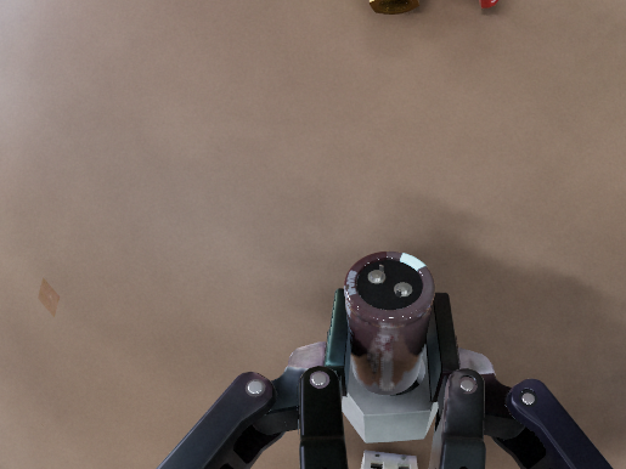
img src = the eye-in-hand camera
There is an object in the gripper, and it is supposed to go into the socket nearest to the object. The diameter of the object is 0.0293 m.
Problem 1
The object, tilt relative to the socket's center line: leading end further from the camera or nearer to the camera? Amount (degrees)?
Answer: Further, 8°

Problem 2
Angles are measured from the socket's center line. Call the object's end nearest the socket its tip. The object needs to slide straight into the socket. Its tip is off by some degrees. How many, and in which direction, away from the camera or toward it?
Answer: 8 degrees, away from the camera.

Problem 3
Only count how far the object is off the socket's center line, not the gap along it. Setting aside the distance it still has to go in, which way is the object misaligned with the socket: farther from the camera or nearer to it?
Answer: Nearer

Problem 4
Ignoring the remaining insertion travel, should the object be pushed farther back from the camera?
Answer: Yes.

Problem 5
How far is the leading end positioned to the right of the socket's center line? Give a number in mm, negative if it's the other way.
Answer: -2.9

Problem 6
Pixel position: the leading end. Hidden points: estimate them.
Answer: (386, 366)

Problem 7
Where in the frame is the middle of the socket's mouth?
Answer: (392, 368)

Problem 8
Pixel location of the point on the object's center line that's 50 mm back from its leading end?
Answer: (388, 301)

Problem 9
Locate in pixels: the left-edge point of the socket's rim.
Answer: (359, 366)

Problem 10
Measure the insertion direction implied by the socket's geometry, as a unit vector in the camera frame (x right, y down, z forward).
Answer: [-0.01, 0.89, 0.46]

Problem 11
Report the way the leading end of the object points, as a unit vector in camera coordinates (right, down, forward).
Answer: [-0.01, 0.81, 0.59]

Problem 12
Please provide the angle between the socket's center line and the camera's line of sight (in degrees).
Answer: 34°

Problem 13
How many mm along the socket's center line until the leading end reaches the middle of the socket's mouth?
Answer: 9.7 mm

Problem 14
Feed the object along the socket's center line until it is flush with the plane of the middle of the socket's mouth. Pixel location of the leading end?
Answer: (385, 377)
